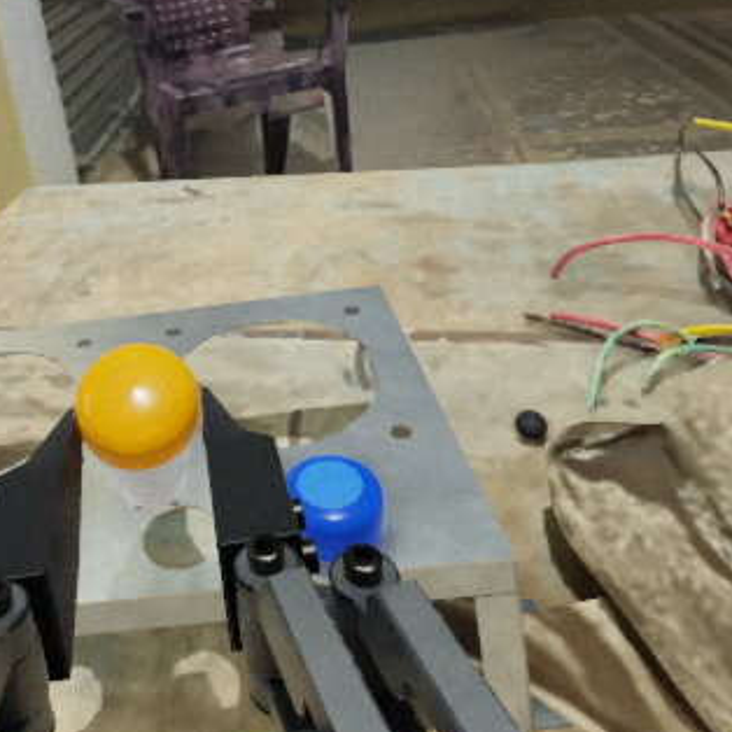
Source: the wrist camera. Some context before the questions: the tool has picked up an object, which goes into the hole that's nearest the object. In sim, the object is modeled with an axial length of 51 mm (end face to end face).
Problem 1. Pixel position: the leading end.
[156, 487]
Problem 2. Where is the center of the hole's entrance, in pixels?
[181, 536]
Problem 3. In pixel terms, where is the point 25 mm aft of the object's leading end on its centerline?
[146, 443]
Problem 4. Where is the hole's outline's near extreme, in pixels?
[188, 568]
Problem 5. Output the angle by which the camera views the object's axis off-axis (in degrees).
23.6
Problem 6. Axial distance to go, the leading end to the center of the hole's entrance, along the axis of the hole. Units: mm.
18.3 mm
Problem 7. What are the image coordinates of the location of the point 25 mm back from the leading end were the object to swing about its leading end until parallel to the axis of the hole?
[140, 409]
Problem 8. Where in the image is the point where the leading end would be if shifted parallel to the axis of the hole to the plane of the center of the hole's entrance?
[166, 540]
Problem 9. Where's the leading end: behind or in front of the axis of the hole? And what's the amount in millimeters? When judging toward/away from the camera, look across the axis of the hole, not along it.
0.3 mm in front
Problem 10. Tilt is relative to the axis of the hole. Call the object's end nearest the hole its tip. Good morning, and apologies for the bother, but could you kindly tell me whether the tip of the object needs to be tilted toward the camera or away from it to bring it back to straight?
Toward
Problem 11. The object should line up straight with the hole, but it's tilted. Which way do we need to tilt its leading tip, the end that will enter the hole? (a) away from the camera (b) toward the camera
b
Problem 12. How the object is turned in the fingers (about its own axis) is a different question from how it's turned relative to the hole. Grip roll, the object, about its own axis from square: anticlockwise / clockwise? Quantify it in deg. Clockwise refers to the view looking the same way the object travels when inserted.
1.6° clockwise
